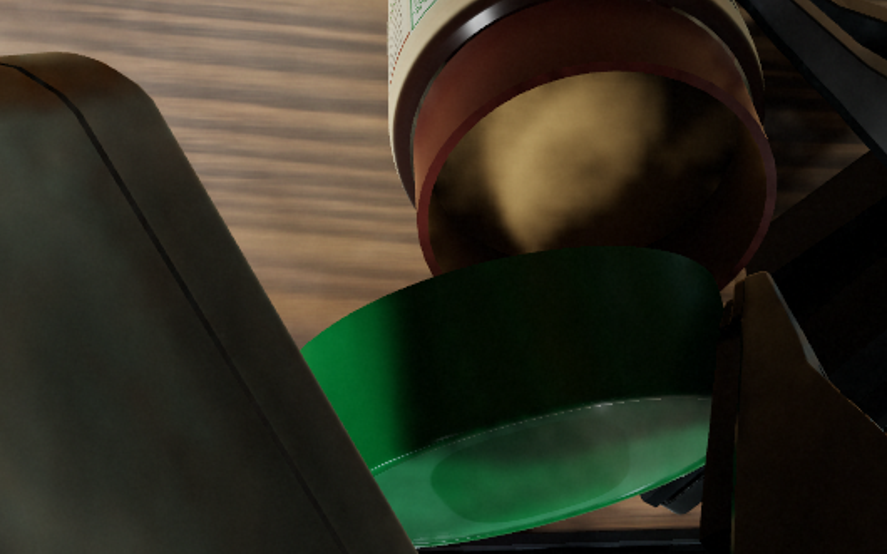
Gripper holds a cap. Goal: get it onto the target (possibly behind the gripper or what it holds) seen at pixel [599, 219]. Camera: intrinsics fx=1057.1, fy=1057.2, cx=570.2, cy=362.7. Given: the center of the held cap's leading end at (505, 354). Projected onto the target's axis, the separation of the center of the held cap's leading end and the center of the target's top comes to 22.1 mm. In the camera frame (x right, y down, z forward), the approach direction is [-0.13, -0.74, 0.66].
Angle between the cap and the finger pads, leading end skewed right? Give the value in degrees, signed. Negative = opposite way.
0.0
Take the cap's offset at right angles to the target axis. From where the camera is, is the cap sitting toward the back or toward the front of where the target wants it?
back
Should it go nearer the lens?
Yes
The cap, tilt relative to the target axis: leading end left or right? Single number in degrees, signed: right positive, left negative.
-5.3
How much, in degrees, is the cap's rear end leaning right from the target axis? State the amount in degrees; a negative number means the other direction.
+5.3
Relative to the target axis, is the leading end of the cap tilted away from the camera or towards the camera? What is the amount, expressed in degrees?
towards, 21.9°
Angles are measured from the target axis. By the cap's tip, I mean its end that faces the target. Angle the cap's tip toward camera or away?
away
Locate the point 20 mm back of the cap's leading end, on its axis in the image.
(537, 478)
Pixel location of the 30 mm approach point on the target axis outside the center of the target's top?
(629, 354)
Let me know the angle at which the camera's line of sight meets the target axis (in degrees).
41.5°
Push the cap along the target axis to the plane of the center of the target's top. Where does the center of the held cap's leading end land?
(493, 256)
